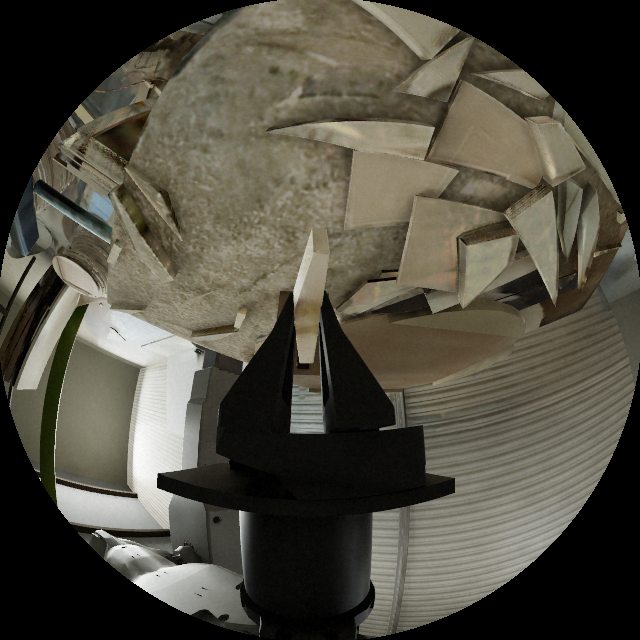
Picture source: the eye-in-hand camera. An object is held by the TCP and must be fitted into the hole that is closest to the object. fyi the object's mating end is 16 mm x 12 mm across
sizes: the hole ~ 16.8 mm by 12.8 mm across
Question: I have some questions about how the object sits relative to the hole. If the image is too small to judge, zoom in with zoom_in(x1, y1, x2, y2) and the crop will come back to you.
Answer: zoom_in(250, 300, 350, 400)
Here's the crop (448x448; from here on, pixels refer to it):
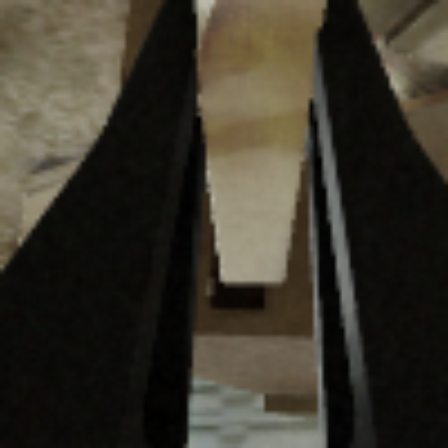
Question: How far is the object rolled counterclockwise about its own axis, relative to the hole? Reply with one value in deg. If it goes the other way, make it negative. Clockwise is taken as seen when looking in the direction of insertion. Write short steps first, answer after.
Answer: Across its leading end, its midline runs from [221, 244] to [282, 243]
Matched to the hole, that would run from [221, 243] to [282, 245]
So it's rolled about 3° counterclockwise
Answer: 3
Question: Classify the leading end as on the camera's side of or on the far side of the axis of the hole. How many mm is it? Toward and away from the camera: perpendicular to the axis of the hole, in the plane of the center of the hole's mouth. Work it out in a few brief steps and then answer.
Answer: Leading end at [252, 244], hole at [239, 271]
Gap along the axis ≈ 31.3 mm
Pushed straight in, it lands at [248, 294]
Its miss has a component of 21.8 px towards the camera
Scale that way ≈ 4.46 px/mm
Offset = 21.8 / 4.46 = 4.9 mm
Answer: Camera's side, 4.9 mm
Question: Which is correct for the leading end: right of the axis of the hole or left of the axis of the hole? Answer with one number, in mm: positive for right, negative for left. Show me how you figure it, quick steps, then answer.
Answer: Leading end at [252, 244], hole at [239, 271]
Gap along the axis ≈ 31.3 mm
Pushed straight in, it lands at [248, 294]
Its miss has a component of 10.0 px right
Scale that way ≈ 4.71 px/mm
Offset = 10.0 / 4.71 = 2.1 mm
Answer: 2.1
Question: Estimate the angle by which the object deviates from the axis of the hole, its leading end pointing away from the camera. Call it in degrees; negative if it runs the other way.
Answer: -2
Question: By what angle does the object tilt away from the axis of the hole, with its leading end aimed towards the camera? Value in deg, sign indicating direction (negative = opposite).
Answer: 2
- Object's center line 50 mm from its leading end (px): [257, 108]
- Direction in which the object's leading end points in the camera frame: [-0.07, 0.51, 0.86]
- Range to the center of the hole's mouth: 21.4 cm
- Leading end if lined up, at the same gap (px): [242, 218]
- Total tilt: 2°
